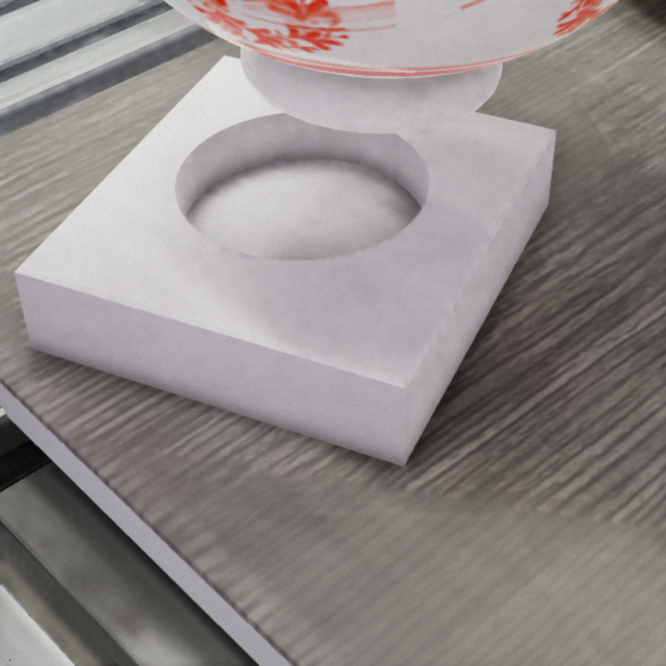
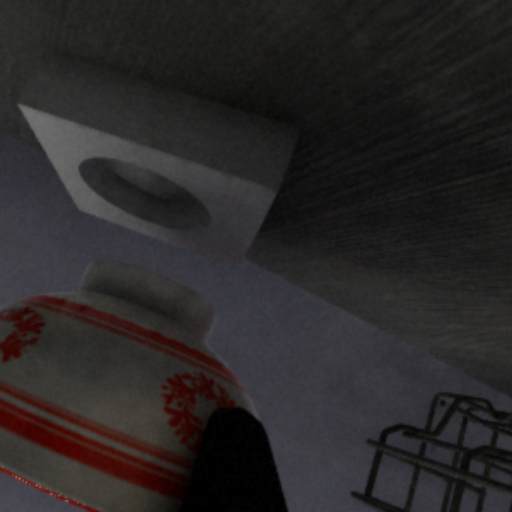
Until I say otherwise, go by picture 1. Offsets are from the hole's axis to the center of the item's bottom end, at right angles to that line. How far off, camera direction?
8.1 mm too close to the camera.
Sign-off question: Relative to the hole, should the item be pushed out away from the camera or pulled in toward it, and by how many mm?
Out away from the camera, 8.1 mm
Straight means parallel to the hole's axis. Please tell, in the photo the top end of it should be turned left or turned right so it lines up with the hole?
left
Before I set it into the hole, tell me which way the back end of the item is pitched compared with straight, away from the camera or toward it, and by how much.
Away from the camera by 3°
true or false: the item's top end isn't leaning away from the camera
false
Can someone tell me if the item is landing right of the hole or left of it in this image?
It's landing right of it.
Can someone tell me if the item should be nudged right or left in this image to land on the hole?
It should be nudged left.
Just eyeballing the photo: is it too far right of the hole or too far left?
It's too far right.
